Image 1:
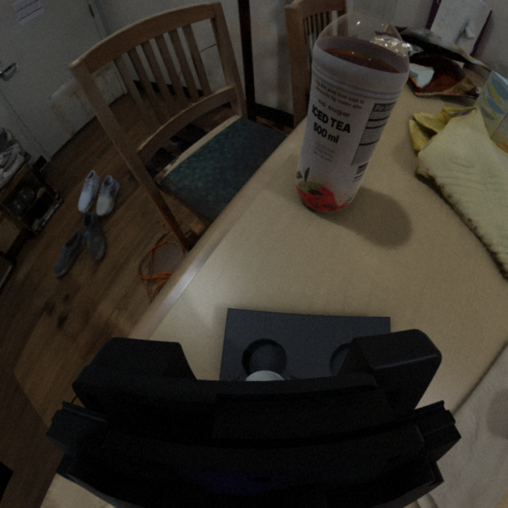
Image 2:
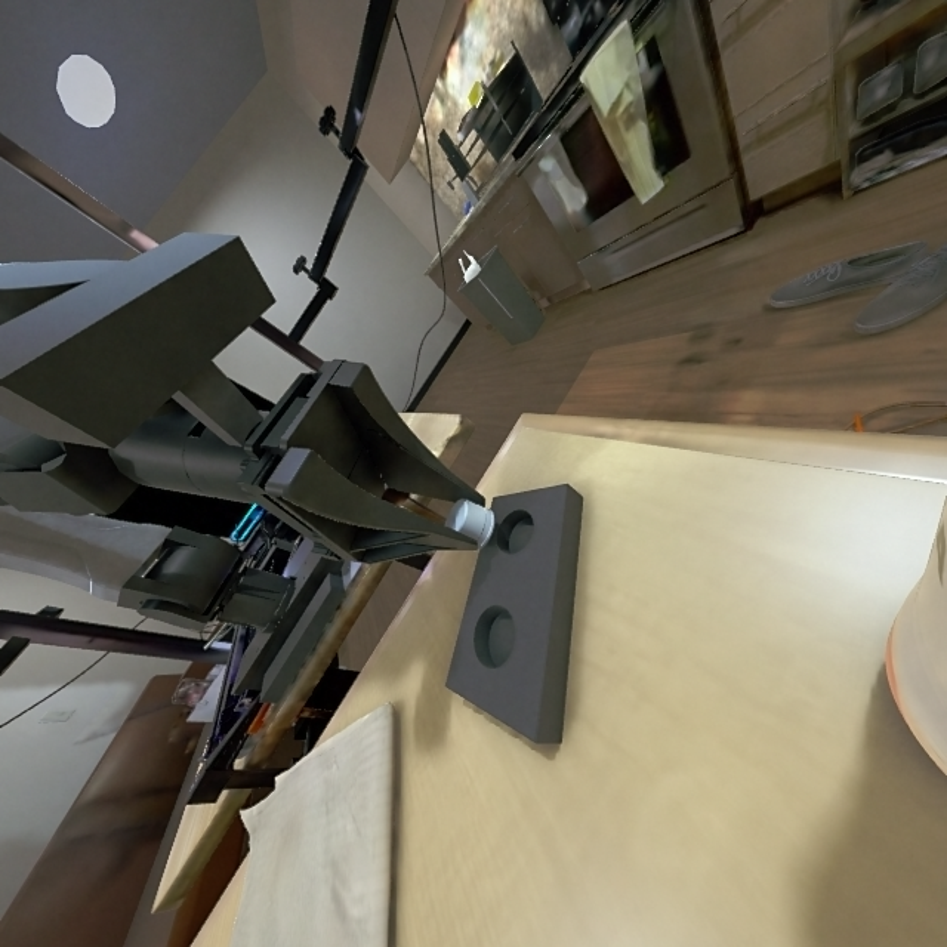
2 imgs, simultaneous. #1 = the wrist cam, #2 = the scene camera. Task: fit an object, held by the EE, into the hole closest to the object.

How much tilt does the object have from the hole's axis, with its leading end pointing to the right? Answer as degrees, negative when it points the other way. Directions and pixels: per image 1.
0
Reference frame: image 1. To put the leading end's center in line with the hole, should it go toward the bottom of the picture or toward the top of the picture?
Up
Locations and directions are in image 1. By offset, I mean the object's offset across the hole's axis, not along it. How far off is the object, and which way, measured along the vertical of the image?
22 mm toward the bottom
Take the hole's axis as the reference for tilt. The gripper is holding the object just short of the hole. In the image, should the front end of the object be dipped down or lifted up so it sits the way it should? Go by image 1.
down
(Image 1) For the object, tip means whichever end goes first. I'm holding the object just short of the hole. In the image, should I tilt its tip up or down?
Down
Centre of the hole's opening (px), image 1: (264,360)
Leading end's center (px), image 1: (264,391)
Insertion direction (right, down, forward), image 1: [0.04, 0.40, 0.91]
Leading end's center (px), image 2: (481,529)
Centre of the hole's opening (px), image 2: (514,531)
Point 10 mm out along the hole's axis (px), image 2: (505,525)
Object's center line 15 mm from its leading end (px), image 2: (464,522)
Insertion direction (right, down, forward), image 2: [0.71, 0.49, 0.51]
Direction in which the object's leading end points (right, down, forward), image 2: [0.82, 0.42, 0.37]
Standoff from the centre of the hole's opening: 11 mm
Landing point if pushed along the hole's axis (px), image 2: (491,535)
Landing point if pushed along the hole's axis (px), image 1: (264,389)
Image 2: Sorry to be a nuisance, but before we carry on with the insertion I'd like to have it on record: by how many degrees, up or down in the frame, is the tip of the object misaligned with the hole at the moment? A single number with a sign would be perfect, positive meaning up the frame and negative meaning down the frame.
+5°
